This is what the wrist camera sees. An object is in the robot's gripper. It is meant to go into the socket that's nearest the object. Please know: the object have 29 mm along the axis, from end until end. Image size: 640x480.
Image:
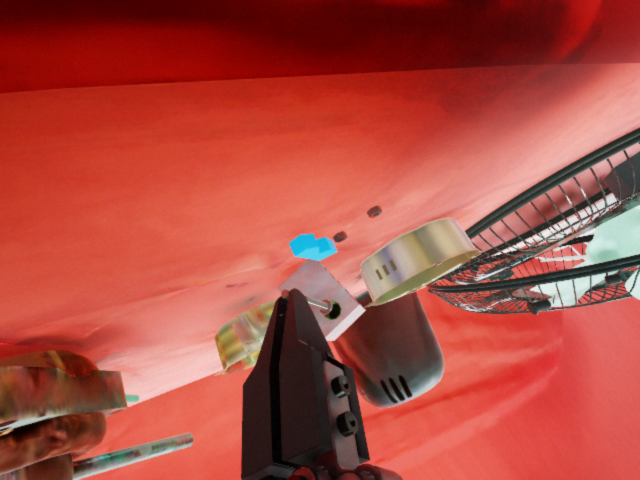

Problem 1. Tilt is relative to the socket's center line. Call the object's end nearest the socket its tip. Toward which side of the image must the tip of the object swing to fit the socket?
Left

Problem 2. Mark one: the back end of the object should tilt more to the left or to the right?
right

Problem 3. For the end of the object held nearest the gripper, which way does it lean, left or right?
left

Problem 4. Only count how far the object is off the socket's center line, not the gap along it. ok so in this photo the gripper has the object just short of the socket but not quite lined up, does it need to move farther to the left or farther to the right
farther to the left

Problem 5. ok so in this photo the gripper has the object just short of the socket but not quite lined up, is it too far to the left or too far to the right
too far to the right

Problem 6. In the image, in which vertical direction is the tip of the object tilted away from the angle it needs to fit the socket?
Down

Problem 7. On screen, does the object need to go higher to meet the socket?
Yes

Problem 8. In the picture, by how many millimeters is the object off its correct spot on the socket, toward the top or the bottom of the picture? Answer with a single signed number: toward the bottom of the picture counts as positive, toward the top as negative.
+1.0 mm
